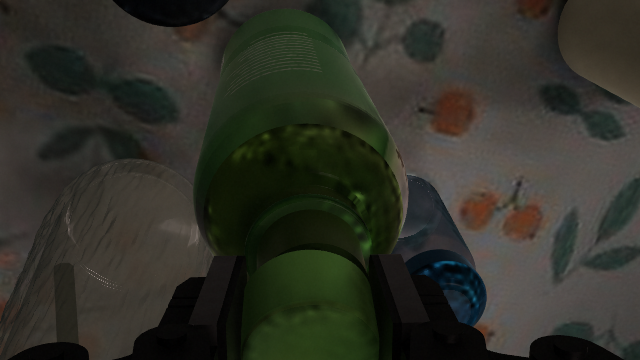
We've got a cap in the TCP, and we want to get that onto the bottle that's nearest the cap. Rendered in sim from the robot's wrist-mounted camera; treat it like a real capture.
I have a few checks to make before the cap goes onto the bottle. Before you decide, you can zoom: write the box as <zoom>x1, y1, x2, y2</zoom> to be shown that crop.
<zoom>160, 110, 410, 360</zoom>
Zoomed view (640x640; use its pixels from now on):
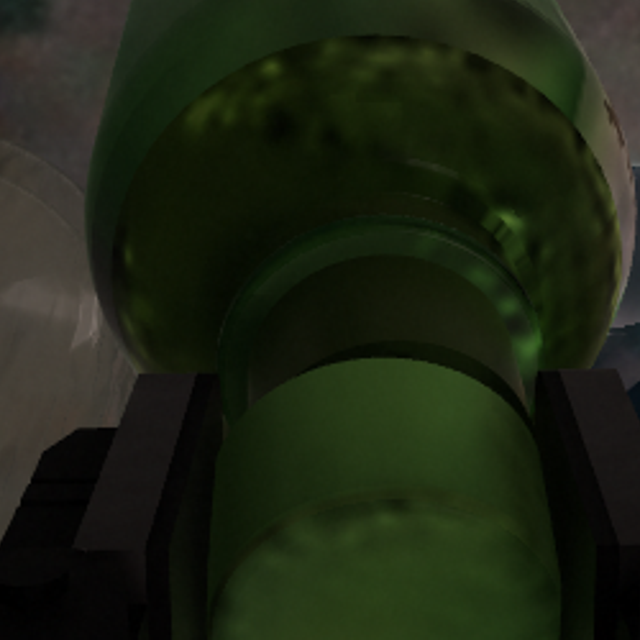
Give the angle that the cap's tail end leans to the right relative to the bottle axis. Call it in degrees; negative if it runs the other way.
-1
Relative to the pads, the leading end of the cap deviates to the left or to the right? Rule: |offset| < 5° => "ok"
ok
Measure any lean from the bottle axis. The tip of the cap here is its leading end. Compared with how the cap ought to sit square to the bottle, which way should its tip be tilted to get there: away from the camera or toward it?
Away from the camera
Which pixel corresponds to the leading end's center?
(377, 491)
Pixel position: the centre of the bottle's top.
(393, 469)
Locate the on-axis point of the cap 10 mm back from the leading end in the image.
(383, 570)
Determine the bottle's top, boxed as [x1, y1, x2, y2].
[246, 340, 538, 590]
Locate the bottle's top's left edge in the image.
(246, 487)
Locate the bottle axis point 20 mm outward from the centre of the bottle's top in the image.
(410, 608)
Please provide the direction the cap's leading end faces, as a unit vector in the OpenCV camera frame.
[-0.06, -0.50, 0.86]
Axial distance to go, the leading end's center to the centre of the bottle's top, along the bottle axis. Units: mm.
2.7 mm
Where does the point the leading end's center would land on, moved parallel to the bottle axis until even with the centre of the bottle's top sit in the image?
(375, 474)
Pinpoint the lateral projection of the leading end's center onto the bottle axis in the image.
(395, 486)
